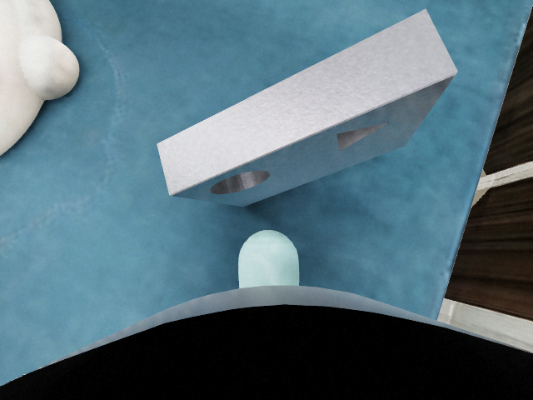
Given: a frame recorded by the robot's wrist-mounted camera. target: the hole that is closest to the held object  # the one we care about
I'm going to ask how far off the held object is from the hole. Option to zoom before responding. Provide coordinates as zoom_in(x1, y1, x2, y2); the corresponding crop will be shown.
zoom_in(140, 90, 350, 300)
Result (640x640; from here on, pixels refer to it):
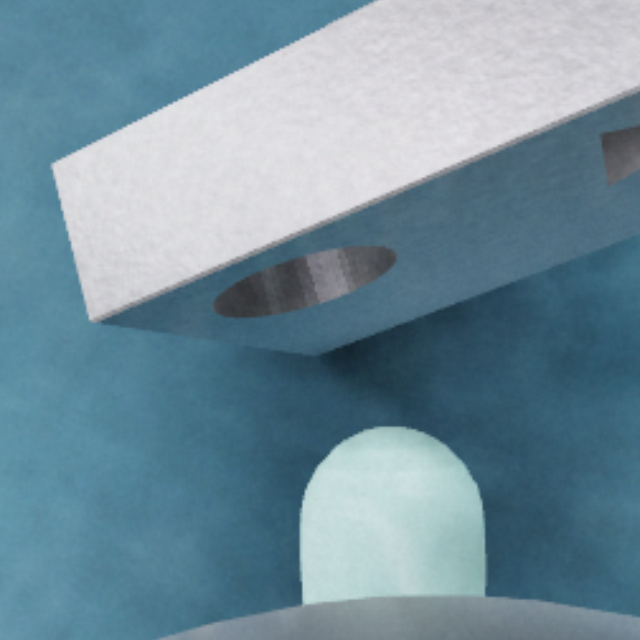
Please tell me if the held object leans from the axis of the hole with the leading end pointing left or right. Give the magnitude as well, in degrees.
Right, 16 degrees
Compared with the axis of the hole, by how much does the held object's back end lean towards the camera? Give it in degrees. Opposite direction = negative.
-7
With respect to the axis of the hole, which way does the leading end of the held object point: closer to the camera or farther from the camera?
Closer
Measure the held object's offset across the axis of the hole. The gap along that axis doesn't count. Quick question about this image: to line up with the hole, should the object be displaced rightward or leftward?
It should be displaced leftward.
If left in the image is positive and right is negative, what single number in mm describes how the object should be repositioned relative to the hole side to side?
+6.8 mm
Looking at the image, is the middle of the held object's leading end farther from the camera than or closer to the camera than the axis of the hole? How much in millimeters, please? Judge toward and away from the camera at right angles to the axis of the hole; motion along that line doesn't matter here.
Farther, 2.2 mm
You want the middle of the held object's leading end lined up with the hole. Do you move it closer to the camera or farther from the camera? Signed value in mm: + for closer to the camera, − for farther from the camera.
2.2
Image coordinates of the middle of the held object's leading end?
(389, 426)
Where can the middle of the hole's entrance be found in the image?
(306, 284)
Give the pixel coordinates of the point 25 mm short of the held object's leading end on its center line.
(392, 570)
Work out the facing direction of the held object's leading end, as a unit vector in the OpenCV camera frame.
[-0.02, -1.00, 0.08]
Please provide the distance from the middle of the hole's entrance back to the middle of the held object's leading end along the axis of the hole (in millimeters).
28.7 mm
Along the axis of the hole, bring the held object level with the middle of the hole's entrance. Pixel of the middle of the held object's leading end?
(343, 276)
